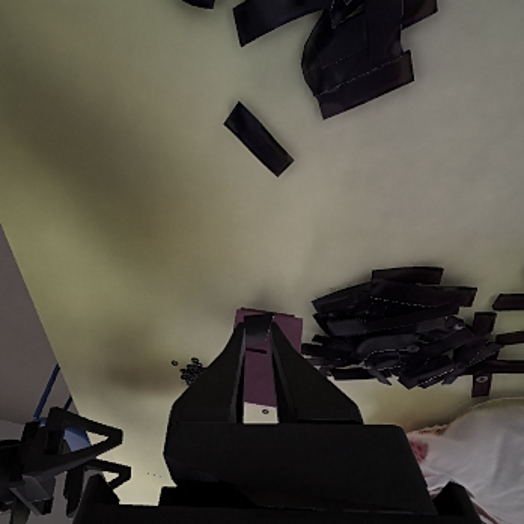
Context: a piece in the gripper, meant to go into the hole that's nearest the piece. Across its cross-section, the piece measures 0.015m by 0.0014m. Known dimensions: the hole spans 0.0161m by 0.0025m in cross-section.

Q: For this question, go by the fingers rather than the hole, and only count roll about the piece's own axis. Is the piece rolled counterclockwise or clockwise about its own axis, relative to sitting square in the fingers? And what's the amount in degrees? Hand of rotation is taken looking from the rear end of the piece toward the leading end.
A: Counterclockwise, 5°
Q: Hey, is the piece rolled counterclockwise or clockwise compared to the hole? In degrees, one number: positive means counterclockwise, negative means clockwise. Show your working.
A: Across its leading end, its midline runs from (242, 344) to (264, 342)
Matched to the hole, that would run from (242, 341) to (264, 345)
So it's rolled about 14° counterclockwise
=> +14
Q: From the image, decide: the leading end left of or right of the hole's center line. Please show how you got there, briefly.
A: Leading end at (253, 343), hole at (255, 350)
Gap along the axis ≈ 12.4 mm
Pushed straight in, it lands at (252, 347)
Its miss has a component of 2.8 px left
Scale that way ≈ 1.43 px/mm
Offset = 2.8 / 1.43 = 2.0 mm
=> Left
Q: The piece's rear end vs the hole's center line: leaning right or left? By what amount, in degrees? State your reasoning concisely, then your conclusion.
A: Leading end at (253, 343)
50 mm back along its center line: (257, 320)
If it were straight, that would be at (257, 322)
The difference has a component of 0.6 px right
At about 1.94 px/mm, that's 0.6 / 1.94 = 0.3 mm
Its rear end leans asin(0.3 / 50) = 0° that way
=> 0°
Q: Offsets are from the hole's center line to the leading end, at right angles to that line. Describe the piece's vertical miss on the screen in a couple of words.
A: Too far up
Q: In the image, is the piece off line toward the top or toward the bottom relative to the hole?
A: Toward the top
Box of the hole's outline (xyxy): [244, 347, 267, 353]
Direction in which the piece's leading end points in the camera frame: [0.05, 0.38, 0.92]
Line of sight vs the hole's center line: 12°
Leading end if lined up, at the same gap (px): (256, 346)
